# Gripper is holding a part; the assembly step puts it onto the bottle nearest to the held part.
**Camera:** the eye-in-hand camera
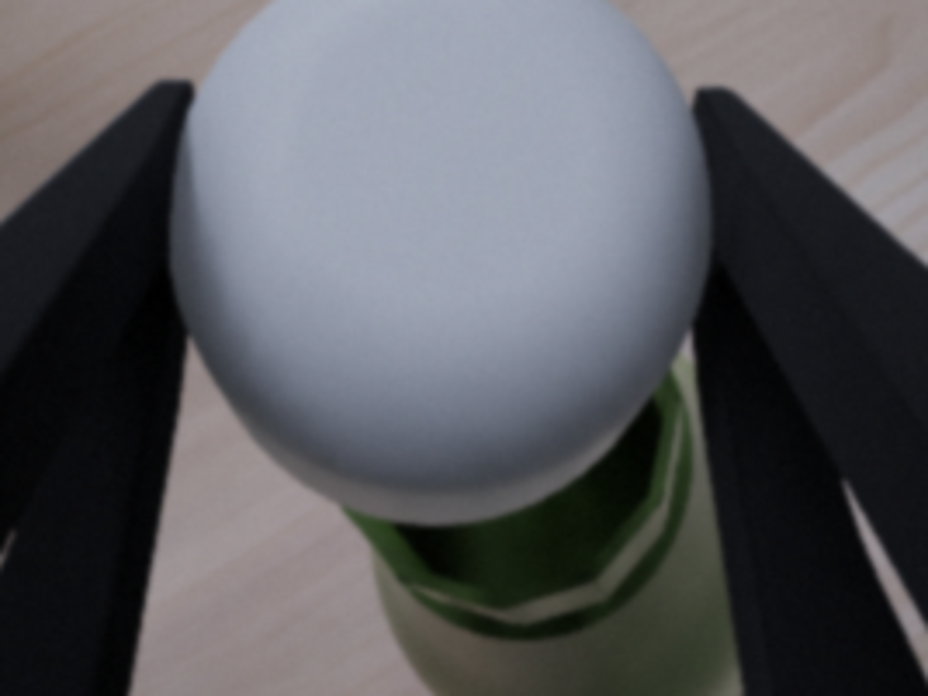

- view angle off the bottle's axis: 12.0°
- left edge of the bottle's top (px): (321, 409)
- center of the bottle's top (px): (498, 405)
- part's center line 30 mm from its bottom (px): (448, 153)
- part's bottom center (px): (438, 263)
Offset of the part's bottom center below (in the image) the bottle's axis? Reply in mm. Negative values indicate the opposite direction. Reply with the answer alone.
-7.4
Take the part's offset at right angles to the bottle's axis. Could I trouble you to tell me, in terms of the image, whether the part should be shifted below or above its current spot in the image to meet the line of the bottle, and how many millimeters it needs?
Below, 7.4 mm
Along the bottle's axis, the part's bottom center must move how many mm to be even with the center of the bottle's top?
Can't tell exactly from nearly end-on: probably 22 to 39 mm. A look from the side would help.
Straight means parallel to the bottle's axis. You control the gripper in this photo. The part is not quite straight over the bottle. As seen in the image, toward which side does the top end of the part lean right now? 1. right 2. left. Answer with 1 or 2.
1
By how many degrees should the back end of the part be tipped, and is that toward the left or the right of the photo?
9.8°, toward the left.
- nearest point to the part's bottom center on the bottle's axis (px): (465, 346)
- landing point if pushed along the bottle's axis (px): (474, 332)
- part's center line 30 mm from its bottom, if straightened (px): (379, 149)
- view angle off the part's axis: 14.8°
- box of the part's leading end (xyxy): [197, 44, 673, 523]
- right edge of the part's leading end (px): (673, 266)
